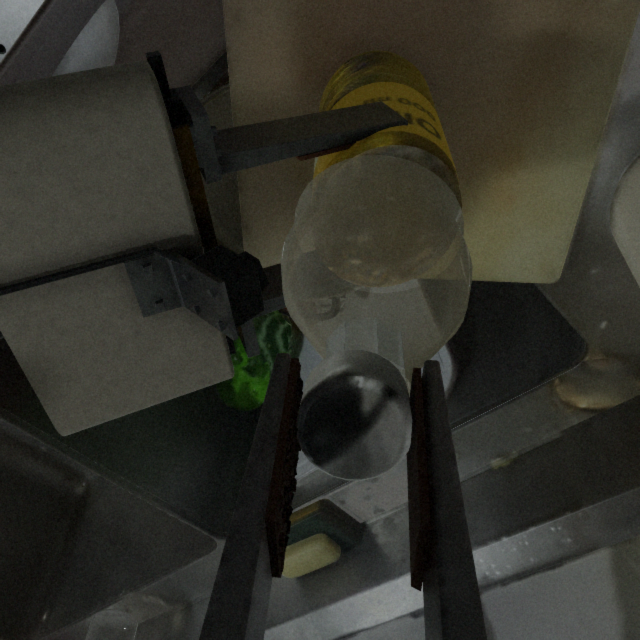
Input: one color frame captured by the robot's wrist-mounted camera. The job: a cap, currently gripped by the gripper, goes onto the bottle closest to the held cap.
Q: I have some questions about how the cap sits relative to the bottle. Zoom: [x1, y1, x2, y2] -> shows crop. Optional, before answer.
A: [270, 310, 480, 520]
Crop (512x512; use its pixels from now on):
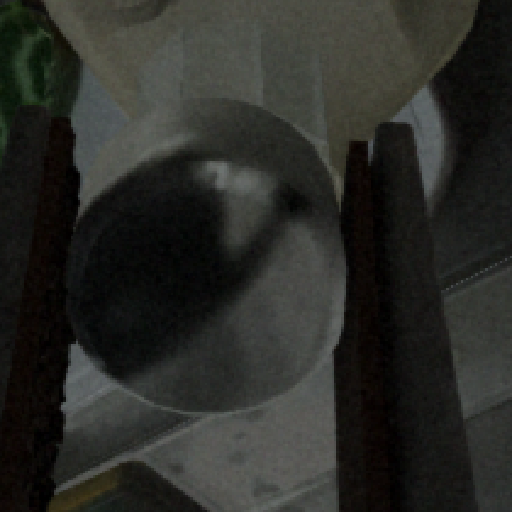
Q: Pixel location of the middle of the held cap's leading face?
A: (208, 217)
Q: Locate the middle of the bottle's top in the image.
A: (233, 180)
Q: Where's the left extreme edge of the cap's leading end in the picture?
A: (79, 216)
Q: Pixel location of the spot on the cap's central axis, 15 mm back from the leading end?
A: (206, 278)
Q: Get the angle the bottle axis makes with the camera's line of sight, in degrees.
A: 46
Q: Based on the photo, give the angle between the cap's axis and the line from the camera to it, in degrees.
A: 25
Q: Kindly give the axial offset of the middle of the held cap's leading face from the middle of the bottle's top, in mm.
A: 6.6
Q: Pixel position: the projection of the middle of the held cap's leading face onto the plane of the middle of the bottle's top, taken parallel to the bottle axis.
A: (208, 177)
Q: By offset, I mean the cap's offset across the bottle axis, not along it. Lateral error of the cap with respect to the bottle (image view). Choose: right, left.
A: Left
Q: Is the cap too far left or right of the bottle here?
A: left
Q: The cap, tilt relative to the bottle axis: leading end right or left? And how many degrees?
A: 1 degree right
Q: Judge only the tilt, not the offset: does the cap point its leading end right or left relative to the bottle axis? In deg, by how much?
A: 1 degree right
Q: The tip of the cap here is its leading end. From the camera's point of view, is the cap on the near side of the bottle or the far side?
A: The near side.
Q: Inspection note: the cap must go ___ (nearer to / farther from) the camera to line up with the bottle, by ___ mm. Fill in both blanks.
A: Farther from, 0.6 mm
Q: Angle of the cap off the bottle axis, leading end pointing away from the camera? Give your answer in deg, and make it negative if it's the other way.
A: +22
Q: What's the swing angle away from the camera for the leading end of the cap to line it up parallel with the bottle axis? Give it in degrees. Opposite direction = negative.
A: -22
